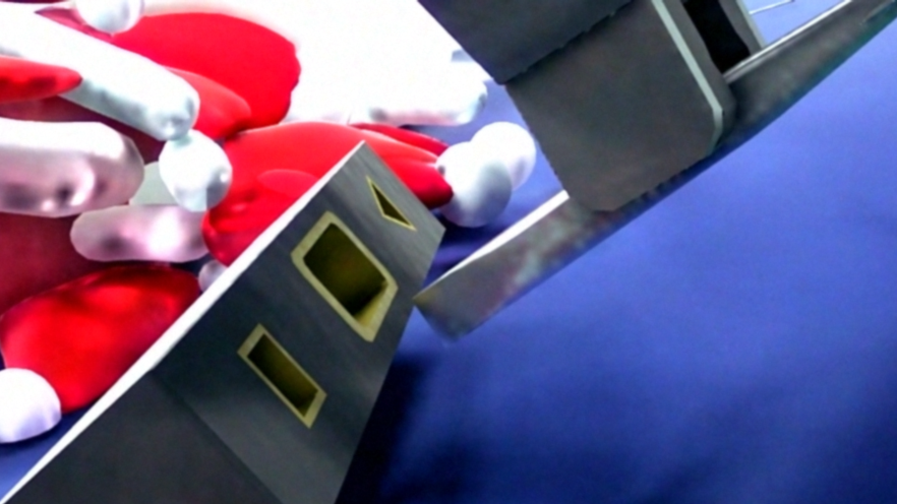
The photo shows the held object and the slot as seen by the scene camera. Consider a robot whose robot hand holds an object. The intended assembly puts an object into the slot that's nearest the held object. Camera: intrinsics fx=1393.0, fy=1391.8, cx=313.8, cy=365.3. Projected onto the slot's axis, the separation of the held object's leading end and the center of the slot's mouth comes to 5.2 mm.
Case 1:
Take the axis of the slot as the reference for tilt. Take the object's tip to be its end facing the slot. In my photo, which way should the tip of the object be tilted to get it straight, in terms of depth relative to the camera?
Toward the camera
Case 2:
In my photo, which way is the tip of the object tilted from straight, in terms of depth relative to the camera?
Away from the camera
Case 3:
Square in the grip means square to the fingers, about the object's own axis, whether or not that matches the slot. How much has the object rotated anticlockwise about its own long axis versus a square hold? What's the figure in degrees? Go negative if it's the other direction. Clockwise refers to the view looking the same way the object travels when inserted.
2
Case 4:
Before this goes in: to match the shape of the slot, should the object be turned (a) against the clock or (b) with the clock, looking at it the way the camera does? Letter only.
a
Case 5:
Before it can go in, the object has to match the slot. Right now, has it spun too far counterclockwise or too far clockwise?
clockwise
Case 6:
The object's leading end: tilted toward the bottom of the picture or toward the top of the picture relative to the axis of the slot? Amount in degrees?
up, 4 degrees
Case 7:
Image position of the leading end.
[433, 319]
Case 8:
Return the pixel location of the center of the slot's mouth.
[348, 272]
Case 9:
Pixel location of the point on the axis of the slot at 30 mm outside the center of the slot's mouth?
[511, 125]
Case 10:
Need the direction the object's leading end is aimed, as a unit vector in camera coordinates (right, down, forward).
[-0.70, 0.51, 0.50]
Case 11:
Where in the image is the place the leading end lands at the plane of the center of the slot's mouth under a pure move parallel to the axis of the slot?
[405, 343]
